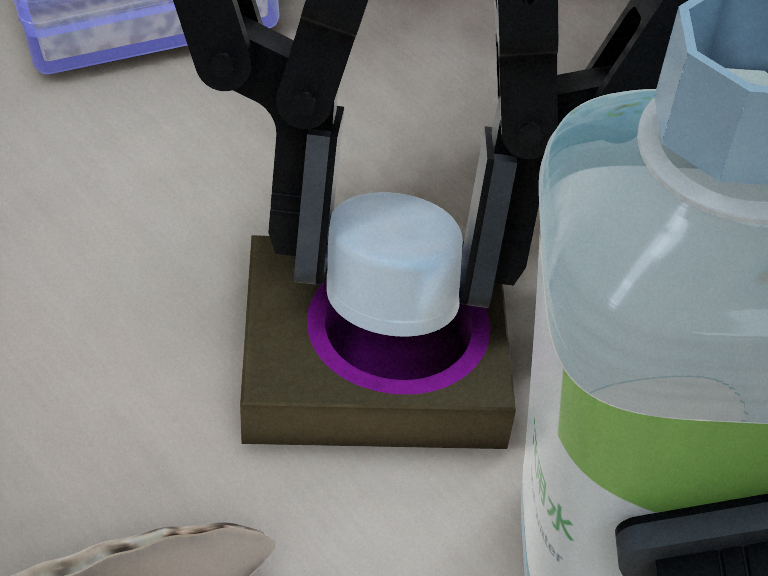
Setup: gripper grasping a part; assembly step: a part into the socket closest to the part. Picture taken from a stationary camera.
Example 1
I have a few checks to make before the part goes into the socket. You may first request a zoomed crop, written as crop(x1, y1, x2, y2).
crop(240, 200, 520, 480)
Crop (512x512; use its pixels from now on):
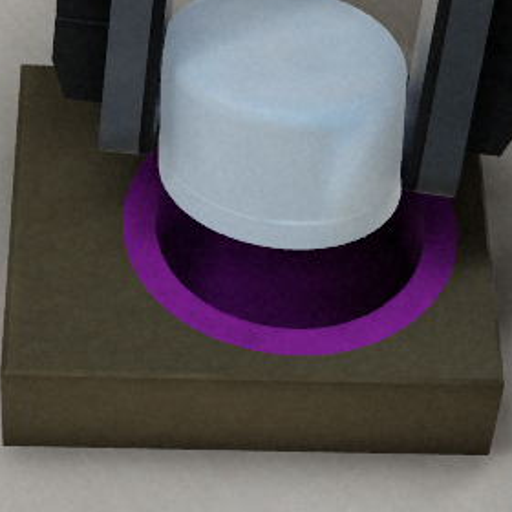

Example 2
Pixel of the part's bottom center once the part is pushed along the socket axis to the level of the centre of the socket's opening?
(276, 201)

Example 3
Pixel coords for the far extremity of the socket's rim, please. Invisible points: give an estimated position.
(300, 124)

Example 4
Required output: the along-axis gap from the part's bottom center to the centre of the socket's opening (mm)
5.3 mm

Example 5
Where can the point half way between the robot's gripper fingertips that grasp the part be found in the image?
(285, 101)

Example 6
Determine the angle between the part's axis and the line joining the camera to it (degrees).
54 degrees

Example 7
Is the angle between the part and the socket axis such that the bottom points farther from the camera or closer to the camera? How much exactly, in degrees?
Closer, 13 degrees

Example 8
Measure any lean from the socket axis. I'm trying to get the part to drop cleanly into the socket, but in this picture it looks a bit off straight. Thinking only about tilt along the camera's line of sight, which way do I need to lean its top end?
Toward the camera

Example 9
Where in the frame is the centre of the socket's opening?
(290, 223)

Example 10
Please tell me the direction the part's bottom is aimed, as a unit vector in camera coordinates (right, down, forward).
[-0.12, 0.81, 0.58]

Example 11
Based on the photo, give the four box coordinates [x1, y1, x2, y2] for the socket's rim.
[155, 126, 424, 328]

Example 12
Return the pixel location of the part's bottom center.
(279, 175)

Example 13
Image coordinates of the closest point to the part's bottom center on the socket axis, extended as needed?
(293, 197)

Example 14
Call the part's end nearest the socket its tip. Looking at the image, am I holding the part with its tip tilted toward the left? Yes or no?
Yes

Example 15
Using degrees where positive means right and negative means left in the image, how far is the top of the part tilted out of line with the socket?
2°

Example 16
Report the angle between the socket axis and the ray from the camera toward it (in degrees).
40 degrees

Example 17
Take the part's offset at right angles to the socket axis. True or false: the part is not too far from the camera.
False
